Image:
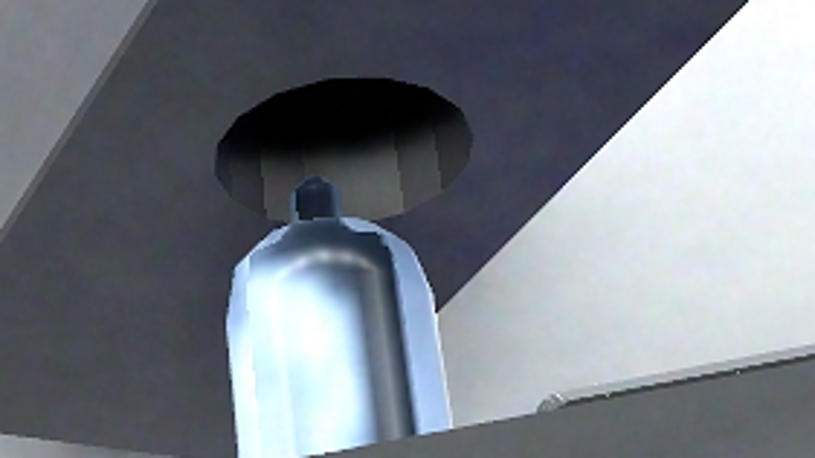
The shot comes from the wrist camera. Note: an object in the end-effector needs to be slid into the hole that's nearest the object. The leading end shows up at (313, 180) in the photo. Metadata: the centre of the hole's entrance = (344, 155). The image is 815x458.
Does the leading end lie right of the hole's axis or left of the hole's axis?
Left
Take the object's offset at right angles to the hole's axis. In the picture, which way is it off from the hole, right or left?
left
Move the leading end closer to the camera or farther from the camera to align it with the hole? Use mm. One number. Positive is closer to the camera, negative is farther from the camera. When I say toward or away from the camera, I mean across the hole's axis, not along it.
-2.2
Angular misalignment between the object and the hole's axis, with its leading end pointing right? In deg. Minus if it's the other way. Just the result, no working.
-0.4
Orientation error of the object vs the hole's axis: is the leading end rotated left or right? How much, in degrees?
Left, 0.4 deg
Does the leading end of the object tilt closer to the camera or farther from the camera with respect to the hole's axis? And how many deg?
Closer, 10.3 deg
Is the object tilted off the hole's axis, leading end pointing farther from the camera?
No
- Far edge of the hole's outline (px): (351, 225)
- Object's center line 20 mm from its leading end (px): (339, 390)
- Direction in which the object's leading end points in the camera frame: [-0.12, -0.90, 0.42]
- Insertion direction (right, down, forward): [-0.10, -0.81, 0.57]
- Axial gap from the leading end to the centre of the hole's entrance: 3.8 mm
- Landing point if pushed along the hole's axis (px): (309, 146)
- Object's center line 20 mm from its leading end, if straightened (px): (335, 374)
